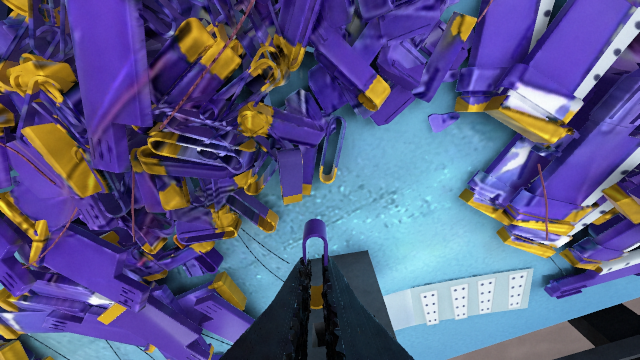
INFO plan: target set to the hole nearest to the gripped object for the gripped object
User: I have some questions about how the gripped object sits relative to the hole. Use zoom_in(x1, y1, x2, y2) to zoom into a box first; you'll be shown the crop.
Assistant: zoom_in(240, 200, 400, 360)
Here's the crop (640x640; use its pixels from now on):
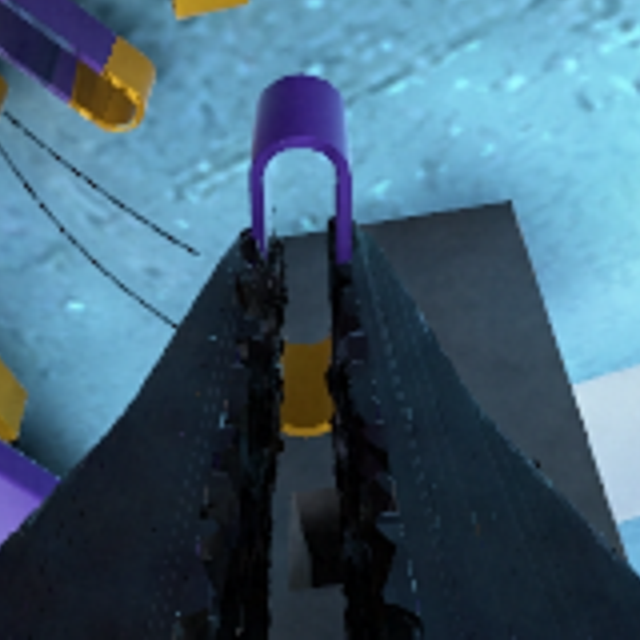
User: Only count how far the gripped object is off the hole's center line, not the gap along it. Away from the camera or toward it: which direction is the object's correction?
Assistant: Away from the camera.
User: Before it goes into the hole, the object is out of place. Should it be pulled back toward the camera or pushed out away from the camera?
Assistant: Pushed out
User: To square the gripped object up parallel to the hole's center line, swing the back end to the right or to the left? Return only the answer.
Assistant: Left
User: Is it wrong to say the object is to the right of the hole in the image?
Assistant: No
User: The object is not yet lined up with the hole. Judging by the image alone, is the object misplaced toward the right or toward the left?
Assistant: Toward the right
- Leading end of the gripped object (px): [305, 392]
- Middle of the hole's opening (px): [329, 534]
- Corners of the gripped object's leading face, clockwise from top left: [277, 353], [333, 352], [336, 437], [274, 438]
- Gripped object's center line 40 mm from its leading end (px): [299, 104]
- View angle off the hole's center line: 32.2 degrees
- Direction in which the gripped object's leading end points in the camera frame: [0.01, 0.93, 0.37]
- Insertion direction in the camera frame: [0.19, 0.91, 0.38]
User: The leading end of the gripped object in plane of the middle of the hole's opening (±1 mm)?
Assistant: No
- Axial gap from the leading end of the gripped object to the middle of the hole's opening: 31.0 mm
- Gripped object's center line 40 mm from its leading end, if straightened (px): [225, 113]
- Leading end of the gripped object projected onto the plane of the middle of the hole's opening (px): [352, 555]
